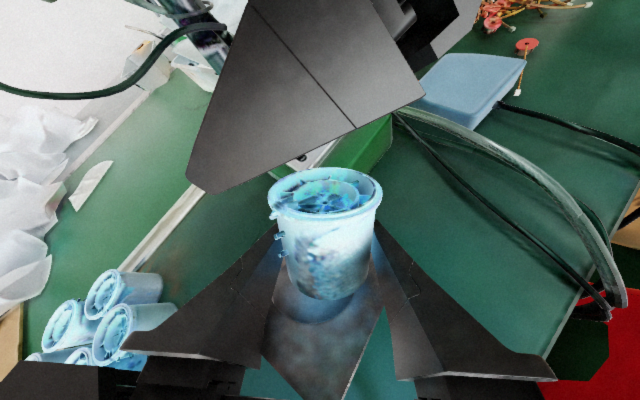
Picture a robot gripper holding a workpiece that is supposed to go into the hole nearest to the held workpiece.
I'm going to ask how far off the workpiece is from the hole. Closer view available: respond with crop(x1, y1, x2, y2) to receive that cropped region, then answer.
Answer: crop(220, 150, 450, 380)
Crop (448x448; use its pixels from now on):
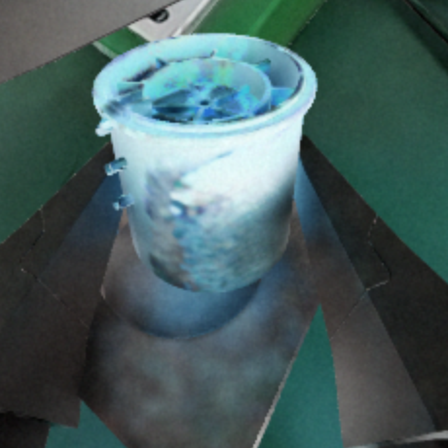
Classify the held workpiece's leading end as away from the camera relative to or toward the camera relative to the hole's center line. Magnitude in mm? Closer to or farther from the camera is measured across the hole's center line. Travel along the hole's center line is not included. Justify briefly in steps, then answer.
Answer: Leading end at (209, 219), hole at (179, 241)
Gap along the axis ≈ 5.4 mm
Pushed straight in, it lands at (209, 228)
Its miss has a component of 12.3 px away from the camera
Scale that way ≈ 2.82 px/mm
Offset = 12.3 / 2.82 = 4.4 mm
So: Away, 4.4 mm
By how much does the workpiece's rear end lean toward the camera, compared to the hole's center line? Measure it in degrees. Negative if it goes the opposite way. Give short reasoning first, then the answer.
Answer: If it were straight, the workpiece would be seen about 30° from end-on
It's seen about 41° from end-on
Its rear end leans 41 - 30 = 11° away from the camera, so its leading end points toward the camera
So: -11
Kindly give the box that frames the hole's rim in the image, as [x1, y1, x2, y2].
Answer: [93, 172, 265, 338]
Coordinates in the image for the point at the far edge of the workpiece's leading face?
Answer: (205, 167)
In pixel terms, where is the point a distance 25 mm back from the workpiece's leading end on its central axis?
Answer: (207, 161)
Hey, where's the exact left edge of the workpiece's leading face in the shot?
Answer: (132, 224)
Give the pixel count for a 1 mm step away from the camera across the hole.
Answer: 2.9
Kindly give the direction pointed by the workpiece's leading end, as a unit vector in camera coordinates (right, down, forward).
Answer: [0.05, 0.86, 0.52]
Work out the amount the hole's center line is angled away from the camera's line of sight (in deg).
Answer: 27°
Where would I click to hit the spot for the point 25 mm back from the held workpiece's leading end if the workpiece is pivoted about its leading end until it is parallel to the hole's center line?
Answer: (210, 173)
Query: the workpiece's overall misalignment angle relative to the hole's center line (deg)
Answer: 11°
